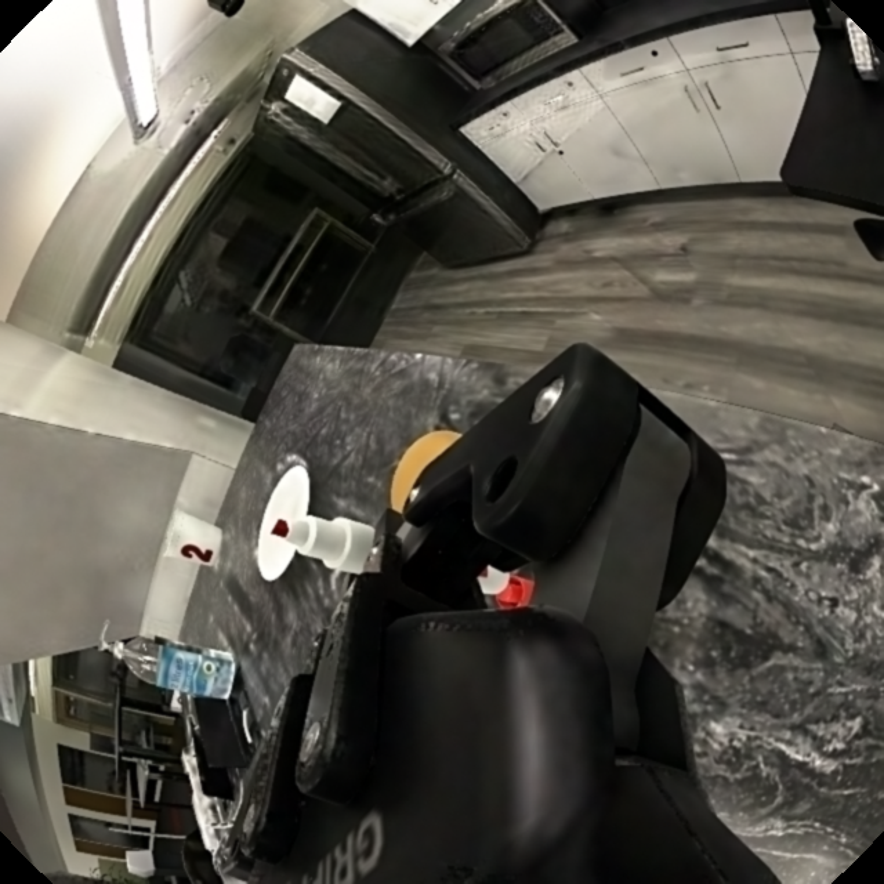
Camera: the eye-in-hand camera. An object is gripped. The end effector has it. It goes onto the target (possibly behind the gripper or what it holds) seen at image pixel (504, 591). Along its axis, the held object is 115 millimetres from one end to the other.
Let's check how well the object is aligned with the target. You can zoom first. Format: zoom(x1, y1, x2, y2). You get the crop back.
zoom(410, 520, 550, 660)
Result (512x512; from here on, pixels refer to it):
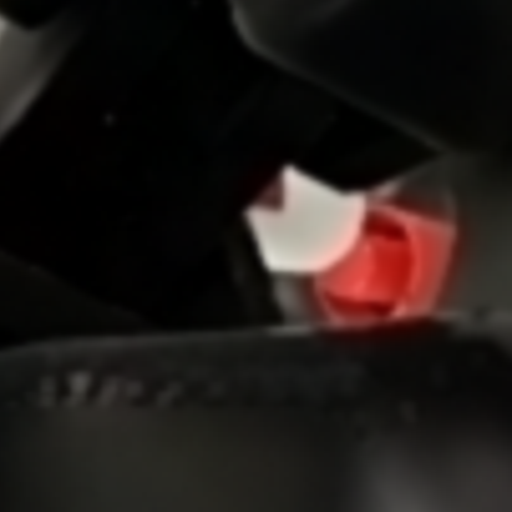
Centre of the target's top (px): x=344, y=263
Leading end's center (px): x=311, y=209
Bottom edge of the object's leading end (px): x=298, y=271
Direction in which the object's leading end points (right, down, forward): [0.64, 0.35, 0.68]
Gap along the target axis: 14.1 mm
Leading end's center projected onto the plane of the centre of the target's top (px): x=375, y=223
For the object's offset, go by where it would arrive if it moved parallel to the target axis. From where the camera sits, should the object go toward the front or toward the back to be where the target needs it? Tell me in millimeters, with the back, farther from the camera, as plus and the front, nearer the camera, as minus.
+3.7 mm
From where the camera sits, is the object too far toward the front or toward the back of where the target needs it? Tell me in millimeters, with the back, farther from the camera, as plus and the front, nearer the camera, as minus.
-3.7 mm
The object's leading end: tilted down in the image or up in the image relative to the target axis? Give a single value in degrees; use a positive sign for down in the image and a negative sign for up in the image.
-2
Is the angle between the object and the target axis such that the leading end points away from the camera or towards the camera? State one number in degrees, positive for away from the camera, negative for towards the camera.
6
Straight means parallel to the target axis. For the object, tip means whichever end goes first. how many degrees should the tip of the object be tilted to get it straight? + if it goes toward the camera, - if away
+6°
